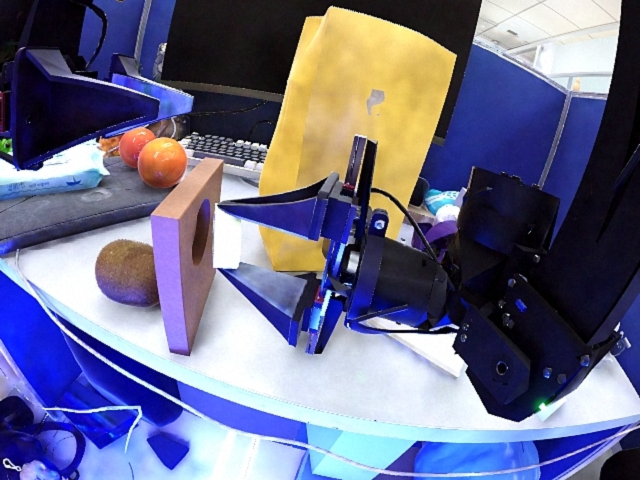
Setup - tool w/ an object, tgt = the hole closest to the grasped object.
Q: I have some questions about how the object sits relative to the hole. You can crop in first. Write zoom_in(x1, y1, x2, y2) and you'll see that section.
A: zoom_in(140, 180, 260, 300)
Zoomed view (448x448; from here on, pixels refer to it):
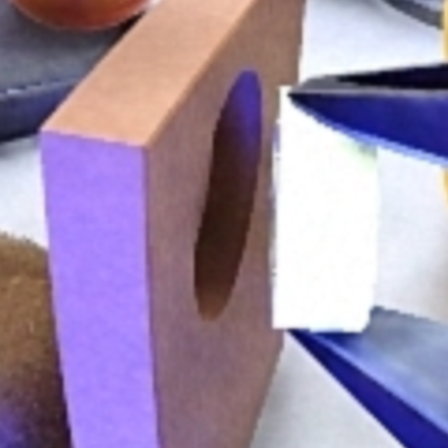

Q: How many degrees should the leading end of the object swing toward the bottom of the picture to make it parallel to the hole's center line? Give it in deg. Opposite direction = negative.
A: -7

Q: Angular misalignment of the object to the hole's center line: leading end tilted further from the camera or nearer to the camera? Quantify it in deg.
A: nearer, 12 degrees

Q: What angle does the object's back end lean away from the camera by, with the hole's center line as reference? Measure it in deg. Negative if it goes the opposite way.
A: 12

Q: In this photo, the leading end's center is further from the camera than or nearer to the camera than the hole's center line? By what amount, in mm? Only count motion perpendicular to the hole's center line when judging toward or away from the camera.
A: Unclear from this view: probably between 7.0 mm nearer and 8.0 mm further. I'd look again from closer, or from another side.
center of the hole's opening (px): (230,196)
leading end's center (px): (272,206)
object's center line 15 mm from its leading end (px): (349,209)
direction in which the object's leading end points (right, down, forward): [-0.92, -0.03, -0.38]
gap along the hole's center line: 8.8 mm
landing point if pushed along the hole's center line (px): (229,199)
